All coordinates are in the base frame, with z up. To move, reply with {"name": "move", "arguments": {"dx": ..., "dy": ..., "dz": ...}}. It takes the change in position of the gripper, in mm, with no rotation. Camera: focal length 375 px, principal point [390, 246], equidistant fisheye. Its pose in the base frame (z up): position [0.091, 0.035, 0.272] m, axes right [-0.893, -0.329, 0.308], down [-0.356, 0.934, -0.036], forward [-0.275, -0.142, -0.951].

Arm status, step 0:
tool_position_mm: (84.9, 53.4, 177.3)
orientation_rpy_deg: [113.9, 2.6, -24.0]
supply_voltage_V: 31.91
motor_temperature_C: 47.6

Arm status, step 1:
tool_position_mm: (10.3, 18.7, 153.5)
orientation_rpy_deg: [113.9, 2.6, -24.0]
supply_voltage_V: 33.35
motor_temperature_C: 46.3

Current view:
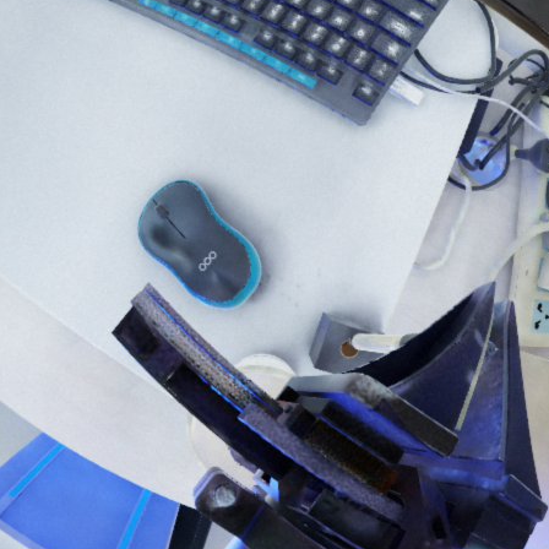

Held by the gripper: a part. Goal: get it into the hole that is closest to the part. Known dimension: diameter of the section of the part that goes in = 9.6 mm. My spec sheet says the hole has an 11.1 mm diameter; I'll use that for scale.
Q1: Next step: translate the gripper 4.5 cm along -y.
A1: {"name": "move", "arguments": {"dx": 0.0, "dy": -45.0, "dz": 0.0}}
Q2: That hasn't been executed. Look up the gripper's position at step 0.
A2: (84.9, 53.4, 177.3)
